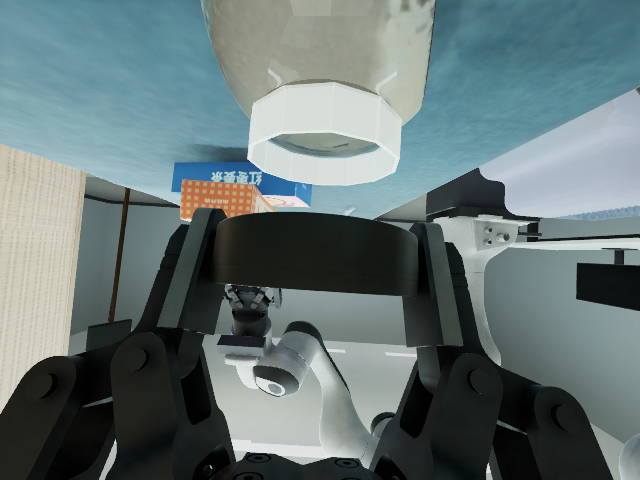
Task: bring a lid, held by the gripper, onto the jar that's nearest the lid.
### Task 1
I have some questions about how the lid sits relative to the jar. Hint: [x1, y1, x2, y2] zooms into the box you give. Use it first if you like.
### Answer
[150, 10, 500, 360]
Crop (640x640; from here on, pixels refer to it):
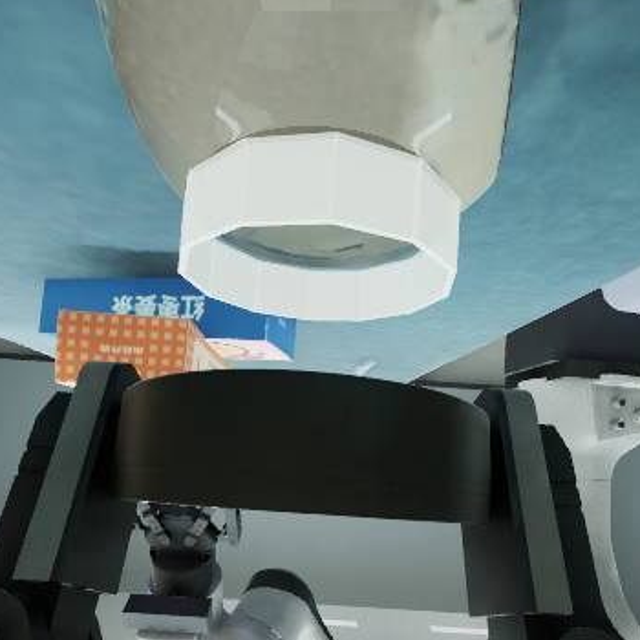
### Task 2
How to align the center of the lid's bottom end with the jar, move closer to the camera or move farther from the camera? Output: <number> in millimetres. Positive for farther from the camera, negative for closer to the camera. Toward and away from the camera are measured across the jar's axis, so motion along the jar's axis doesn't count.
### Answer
+10.5
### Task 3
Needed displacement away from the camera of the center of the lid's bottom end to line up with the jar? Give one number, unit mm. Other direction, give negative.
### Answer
+10.5
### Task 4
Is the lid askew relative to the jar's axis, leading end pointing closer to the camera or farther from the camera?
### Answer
farther
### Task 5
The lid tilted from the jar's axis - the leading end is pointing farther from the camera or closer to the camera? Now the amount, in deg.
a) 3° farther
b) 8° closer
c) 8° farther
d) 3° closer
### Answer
c
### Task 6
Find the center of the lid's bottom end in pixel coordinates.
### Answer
(306, 420)
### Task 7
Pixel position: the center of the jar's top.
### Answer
(315, 284)
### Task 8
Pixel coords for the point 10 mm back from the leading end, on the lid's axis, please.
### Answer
(302, 473)
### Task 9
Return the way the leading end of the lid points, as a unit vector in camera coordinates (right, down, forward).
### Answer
[0.07, -0.98, 0.19]
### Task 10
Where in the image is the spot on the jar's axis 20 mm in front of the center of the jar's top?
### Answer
(310, 376)
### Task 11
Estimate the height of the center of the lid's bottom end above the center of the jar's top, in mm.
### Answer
29.9
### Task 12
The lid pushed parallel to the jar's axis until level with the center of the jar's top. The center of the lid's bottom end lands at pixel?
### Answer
(316, 266)
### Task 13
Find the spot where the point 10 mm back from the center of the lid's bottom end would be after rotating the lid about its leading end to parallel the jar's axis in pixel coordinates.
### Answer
(302, 473)
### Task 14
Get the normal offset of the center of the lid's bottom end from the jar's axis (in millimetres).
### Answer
10.5
